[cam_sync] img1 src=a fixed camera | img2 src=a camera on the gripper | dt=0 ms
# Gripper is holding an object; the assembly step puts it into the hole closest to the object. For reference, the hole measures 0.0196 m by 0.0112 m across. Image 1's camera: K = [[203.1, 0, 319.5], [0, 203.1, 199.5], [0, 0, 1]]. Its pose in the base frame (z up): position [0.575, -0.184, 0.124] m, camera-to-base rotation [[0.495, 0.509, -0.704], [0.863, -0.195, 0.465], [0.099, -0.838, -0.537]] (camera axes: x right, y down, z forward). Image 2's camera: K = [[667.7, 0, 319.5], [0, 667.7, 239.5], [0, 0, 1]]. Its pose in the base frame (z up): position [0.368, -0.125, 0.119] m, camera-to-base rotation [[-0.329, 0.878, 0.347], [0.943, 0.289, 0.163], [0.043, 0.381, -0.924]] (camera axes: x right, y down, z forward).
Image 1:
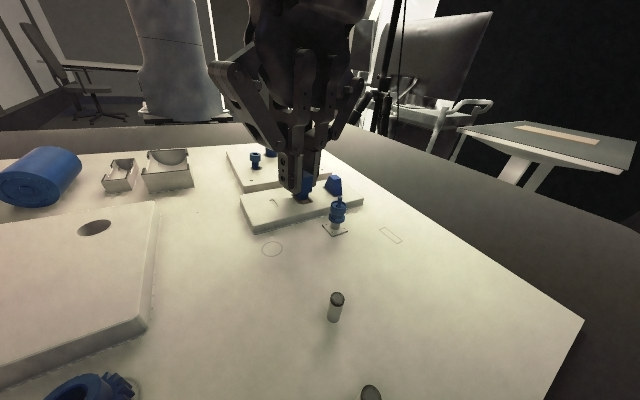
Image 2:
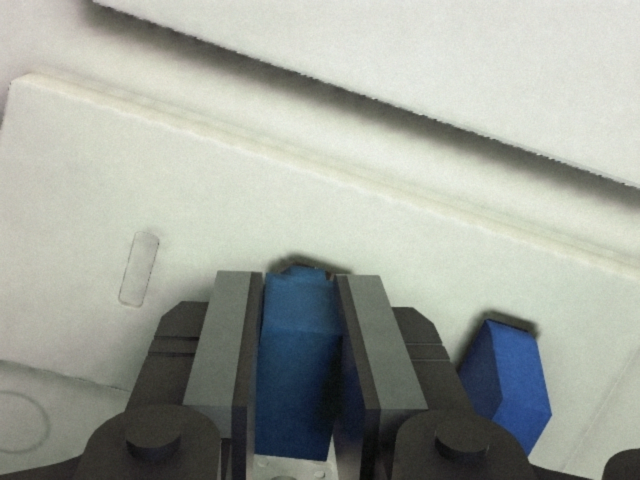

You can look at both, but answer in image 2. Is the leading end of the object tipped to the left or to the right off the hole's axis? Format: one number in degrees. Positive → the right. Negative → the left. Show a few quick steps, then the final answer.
Leading end at (294, 309)
20 mm back along its center line: (296, 372)
If it were straight, that would be at (295, 374)
The difference has a component of 0.2 px to the right
At about 6.8 px/mm, that's 0.2 / 6.8 = 0.0 mm
Its back end leans asin(0.0 / 20) = 0° that way
So: 0
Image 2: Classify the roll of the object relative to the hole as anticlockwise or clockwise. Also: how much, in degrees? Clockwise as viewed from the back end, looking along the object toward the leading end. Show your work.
Across its leading end, its midline runs from (272, 306) to (317, 312)
Matched to the hole, that would run from (273, 303) to (316, 315)
So it's rolled about 10° anticlockwise
So: 10 degrees anticlockwise
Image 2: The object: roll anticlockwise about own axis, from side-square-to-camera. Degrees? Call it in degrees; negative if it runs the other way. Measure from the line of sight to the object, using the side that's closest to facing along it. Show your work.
Across its leading end, its midline runs from (272, 306) to (317, 312)
Square to the camera, that would run from (272, 310) to (317, 309)
So it's rolled about 10° clockwise
So: -10
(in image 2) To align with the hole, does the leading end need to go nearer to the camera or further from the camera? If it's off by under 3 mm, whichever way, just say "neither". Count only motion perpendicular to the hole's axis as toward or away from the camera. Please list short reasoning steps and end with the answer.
Image 2: leading end at (294, 309), hole at (296, 316)
Image 1: leading end at (300, 196), hole at (301, 197)
Let g be the gap along the axis, d the offset away from image 2's camera, and s the offset to the right in image 2
s ≈ -0.2 mm
In image 2 it looks -1.3 mm out along the axis: 0.48 g + 0.88 d = -1.3
In image 1 it looks 1.2 mm out along the axis: 0.85 g - 0.37 d + 0.39 s = 1.2
Solving: g = 0.7 mm, d = -1.9 mm
So: neither
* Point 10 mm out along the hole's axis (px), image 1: (301, 188)
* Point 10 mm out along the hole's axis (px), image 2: (296, 346)
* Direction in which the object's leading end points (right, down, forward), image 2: [-0.05, -0.37, 0.93]
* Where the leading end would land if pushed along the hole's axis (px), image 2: (294, 307)
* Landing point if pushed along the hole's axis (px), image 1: (300, 197)
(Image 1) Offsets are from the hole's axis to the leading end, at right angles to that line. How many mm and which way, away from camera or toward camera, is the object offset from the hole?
1.1 mm away from the camera.
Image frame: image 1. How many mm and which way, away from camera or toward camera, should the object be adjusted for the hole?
1.1 mm toward the camera.
